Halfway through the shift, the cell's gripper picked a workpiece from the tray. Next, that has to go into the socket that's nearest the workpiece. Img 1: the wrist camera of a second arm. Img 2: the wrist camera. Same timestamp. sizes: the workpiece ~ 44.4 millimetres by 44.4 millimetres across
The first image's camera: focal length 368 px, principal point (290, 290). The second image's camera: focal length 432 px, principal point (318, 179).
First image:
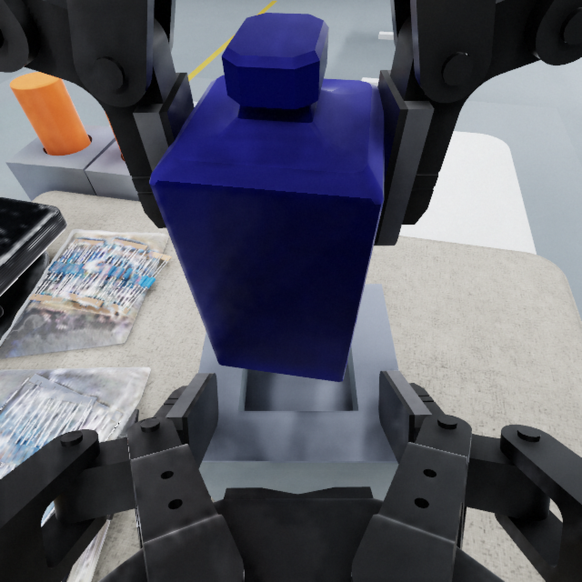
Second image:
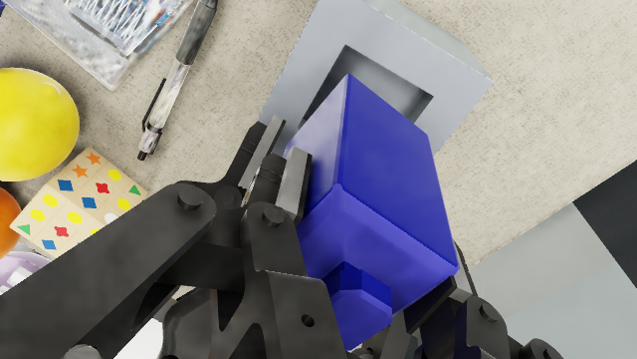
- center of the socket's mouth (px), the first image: (297, 358)
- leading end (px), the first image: (289, 321)
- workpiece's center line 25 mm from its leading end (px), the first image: (287, 280)
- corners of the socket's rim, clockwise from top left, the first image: (247, 314), (348, 313), (359, 411), (237, 411)
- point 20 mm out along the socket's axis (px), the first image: (297, 333)
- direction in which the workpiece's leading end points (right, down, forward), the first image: [0.02, 0.61, 0.79]
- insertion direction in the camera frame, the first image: [0.02, 0.65, 0.76]
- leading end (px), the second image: (355, 140)
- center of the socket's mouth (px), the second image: (362, 113)
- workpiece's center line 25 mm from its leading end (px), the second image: (353, 172)
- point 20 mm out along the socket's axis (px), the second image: (363, 130)
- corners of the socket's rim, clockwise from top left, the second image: (345, 43), (434, 95), (377, 172), (295, 129)
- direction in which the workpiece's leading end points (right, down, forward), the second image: [0.09, -0.56, 0.82]
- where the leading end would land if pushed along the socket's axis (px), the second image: (355, 113)
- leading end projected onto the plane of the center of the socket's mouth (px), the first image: (291, 361)

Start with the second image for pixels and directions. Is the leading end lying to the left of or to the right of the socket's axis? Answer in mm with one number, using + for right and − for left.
-4

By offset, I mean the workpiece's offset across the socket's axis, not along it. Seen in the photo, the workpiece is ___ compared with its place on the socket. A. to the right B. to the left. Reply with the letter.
B

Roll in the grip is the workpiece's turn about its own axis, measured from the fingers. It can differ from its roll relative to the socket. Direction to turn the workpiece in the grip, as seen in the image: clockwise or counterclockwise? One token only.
counterclockwise

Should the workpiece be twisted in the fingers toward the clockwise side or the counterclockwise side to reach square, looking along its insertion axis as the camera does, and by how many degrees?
the counterclockwise side, 9.8 degrees

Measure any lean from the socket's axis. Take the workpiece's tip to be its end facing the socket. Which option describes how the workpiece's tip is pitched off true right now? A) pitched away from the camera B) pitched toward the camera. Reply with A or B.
B

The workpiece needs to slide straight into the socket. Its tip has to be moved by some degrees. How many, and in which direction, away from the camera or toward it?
2.5 degrees, away from the camera.

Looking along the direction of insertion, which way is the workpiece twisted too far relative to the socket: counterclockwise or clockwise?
clockwise

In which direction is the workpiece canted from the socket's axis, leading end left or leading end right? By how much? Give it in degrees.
1.3° right

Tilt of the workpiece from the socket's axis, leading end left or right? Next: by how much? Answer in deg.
1.3° right

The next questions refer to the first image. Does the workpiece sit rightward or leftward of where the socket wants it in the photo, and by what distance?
Leftward, 3 mm

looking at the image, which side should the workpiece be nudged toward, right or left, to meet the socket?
right
